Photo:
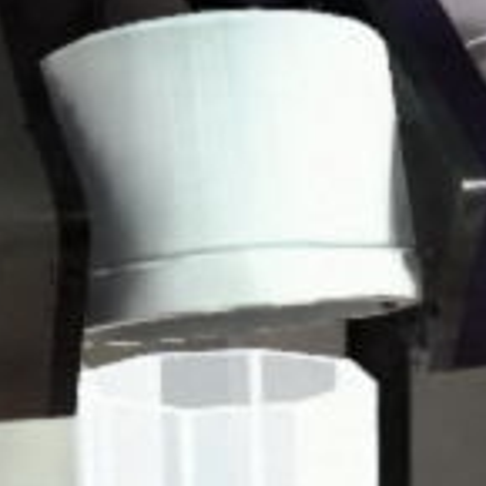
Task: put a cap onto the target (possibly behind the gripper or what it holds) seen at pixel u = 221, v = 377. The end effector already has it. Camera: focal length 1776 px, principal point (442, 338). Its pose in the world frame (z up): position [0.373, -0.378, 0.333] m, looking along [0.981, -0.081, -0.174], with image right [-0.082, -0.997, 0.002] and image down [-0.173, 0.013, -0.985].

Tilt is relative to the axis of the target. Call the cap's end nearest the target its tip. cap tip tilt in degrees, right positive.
5.4
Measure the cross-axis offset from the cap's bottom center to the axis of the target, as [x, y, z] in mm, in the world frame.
[2.3, 1.6, 0.0]
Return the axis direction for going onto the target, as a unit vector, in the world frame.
[0.00, 0.00, -1.00]
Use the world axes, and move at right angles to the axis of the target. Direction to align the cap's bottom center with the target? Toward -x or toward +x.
+x
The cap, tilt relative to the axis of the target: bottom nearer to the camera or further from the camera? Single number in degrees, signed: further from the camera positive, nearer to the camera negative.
-14.7
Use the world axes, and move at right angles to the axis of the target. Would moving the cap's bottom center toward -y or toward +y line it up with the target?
+y
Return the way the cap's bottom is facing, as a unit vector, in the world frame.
[-0.25, -0.10, -0.96]
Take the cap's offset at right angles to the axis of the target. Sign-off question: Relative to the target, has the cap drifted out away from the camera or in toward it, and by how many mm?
In toward the camera, 2 mm
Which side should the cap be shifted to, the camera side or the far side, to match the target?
The far side, 2 mm.
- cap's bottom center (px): (238, 325)
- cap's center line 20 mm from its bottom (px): (211, 93)
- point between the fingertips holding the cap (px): (273, 313)
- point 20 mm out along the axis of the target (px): (217, 143)
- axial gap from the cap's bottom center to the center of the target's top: 5 mm
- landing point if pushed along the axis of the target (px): (239, 382)
